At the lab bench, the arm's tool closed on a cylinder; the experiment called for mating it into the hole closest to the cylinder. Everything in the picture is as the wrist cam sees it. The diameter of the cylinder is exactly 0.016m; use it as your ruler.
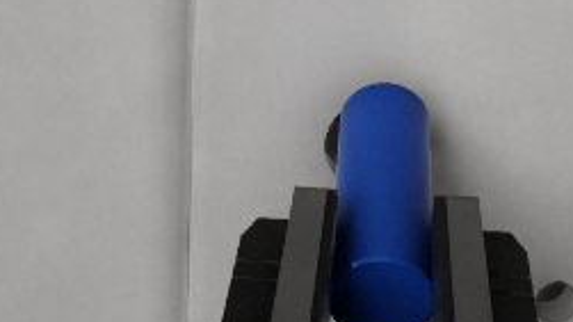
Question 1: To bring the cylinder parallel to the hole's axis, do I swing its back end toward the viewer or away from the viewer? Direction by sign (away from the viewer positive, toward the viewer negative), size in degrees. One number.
-10
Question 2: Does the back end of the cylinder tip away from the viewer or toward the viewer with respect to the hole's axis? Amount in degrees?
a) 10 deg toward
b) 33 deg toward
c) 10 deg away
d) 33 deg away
c
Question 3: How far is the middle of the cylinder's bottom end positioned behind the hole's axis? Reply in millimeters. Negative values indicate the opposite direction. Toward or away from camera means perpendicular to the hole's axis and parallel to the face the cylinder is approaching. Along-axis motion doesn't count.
-4.8
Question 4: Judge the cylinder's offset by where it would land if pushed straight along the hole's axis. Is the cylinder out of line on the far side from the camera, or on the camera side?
On the camera side, 4.8 mm.
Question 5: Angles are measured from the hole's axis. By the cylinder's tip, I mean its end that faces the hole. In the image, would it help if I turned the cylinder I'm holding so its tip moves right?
No
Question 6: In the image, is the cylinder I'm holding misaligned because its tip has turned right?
Yes
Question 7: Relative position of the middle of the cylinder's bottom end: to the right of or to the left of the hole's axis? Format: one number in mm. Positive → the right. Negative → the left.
3.8
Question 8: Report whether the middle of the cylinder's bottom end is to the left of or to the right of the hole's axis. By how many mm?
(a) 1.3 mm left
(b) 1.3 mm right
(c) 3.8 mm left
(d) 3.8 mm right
d
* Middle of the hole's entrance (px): x=372, y=145
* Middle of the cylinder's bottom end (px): x=384, y=119
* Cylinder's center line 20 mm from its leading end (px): x=383, y=185
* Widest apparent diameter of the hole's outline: 94 px
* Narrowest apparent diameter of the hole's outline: 87 px
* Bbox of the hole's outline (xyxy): [325, 100, 418, 189]
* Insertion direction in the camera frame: [-0.14, -0.22, 0.97]
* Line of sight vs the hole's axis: 22 deg
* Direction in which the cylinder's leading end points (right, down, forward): [0.01, -0.44, 0.90]
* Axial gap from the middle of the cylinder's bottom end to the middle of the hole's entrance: 2.5 mm
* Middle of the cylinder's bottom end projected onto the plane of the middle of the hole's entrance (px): x=382, y=114
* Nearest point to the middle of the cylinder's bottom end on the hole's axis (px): x=374, y=150
